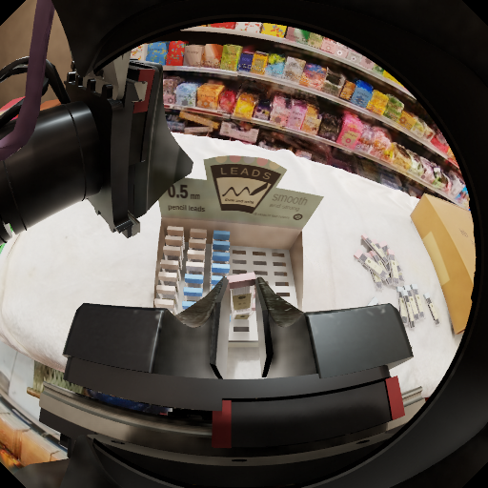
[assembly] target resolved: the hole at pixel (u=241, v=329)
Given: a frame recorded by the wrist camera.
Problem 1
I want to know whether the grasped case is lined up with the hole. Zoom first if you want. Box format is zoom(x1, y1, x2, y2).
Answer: zoom(190, 260, 290, 360)
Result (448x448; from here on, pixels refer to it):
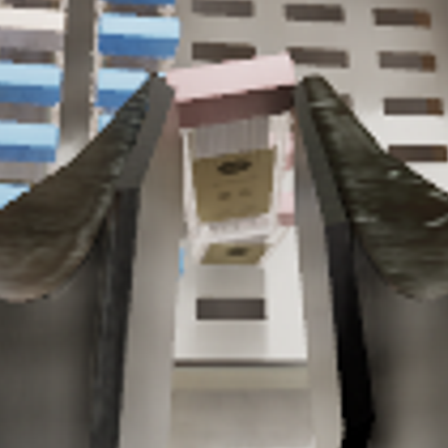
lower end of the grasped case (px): [232, 228]
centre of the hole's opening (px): [231, 308]
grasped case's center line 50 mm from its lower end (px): [231, 139]
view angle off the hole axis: 16°
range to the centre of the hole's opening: 24.8 cm
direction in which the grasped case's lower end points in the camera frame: [-0.01, 0.56, 0.83]
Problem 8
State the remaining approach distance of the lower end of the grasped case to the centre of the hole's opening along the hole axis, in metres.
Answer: Unclear at this size: about 0.0340 to 0.0600 m. A closer look would help.
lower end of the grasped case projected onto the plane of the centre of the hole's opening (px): [205, 275]
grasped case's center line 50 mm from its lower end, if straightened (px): [284, 137]
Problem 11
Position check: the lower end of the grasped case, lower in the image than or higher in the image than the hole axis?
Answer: higher
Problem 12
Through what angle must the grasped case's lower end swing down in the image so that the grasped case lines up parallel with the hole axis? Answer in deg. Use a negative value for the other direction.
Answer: 1
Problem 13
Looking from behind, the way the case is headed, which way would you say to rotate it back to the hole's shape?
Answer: Clockwise.
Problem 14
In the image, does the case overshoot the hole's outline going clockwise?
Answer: No.
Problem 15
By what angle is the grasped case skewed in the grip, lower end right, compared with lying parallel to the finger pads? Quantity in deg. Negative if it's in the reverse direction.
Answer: 0
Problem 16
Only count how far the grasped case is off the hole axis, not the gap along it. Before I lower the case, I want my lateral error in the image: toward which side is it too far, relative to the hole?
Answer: The left.
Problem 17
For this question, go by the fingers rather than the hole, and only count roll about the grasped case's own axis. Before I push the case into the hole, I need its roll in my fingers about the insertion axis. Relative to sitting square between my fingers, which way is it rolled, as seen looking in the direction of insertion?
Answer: Counterclockwise
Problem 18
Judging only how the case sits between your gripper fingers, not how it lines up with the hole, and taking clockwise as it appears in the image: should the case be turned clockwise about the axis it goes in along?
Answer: Yes
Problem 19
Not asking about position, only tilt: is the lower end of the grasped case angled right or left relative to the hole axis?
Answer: right
